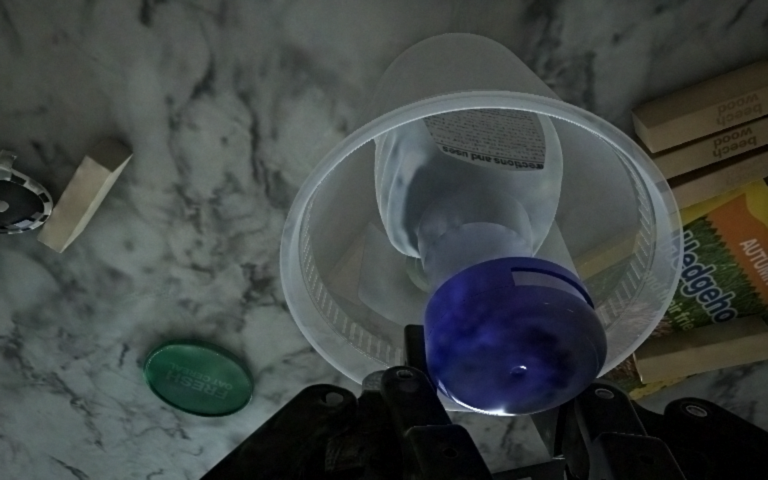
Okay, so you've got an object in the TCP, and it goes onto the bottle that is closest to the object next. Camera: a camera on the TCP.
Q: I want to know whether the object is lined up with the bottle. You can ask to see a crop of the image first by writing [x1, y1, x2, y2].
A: [410, 170, 650, 410]
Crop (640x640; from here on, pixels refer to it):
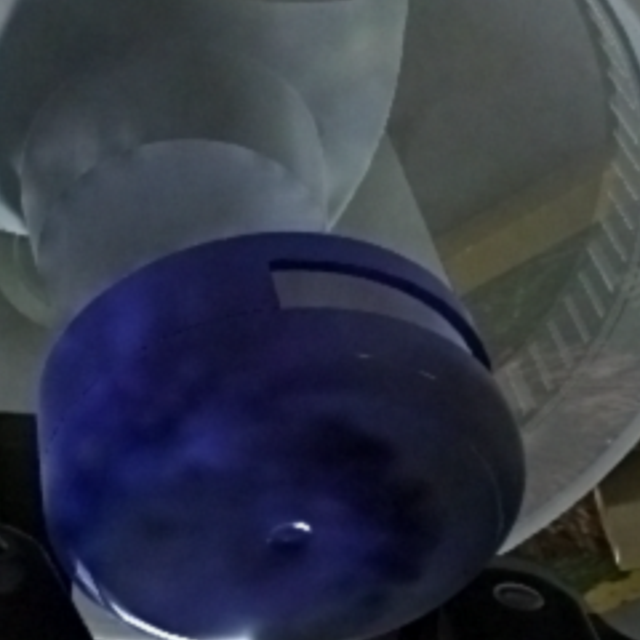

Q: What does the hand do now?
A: Tilt the object's rear end 2° left and 4° to the near side, pivoting on its leading end. Shift the object 5.0 mm left. Then push it straight on.
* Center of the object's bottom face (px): [255, 398]
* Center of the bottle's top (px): [180, 260]
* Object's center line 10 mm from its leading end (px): [276, 483]
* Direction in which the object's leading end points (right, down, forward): [0.01, -0.61, 0.79]
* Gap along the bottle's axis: 22.2 mm
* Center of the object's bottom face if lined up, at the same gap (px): [200, 407]
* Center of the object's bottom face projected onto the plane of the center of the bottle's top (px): [227, 251]
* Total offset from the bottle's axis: 5.0 mm
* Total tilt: 4°
